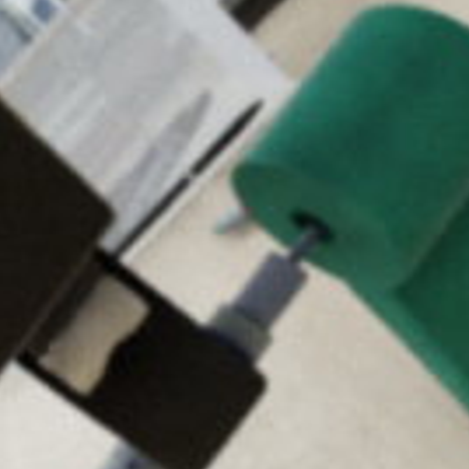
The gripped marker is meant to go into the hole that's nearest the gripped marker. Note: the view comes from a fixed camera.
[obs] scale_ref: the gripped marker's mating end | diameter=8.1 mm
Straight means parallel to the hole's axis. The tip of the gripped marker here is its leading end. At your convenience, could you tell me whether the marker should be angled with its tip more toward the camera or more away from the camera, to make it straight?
Away

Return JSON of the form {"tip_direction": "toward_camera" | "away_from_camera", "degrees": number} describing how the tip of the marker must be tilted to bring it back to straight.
{"tip_direction": "away_from_camera", "degrees": 8}

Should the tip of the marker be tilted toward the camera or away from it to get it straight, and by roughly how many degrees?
Away from the camera, 8°
